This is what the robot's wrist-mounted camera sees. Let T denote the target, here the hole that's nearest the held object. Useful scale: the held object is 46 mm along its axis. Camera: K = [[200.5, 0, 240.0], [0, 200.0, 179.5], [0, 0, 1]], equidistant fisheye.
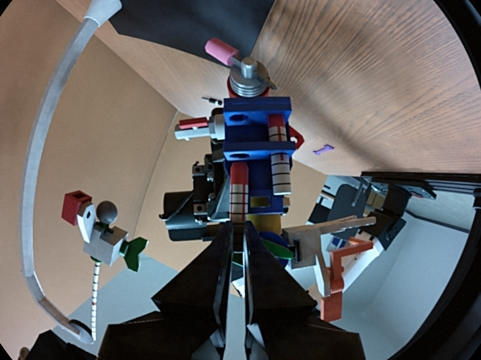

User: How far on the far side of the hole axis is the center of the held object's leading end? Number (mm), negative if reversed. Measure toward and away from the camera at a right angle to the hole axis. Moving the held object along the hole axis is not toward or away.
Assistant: 3.0
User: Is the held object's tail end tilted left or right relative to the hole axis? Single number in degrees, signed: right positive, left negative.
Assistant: -4
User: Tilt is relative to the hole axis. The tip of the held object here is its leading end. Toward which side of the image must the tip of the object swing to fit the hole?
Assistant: Left
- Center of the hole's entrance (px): [239, 155]
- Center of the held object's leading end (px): [239, 162]
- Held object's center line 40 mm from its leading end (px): [238, 239]
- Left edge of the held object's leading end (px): [232, 162]
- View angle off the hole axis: 76 degrees
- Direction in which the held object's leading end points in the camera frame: [0.02, -0.99, 0.13]
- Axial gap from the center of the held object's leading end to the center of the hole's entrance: 2.9 mm
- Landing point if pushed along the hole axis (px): [239, 157]
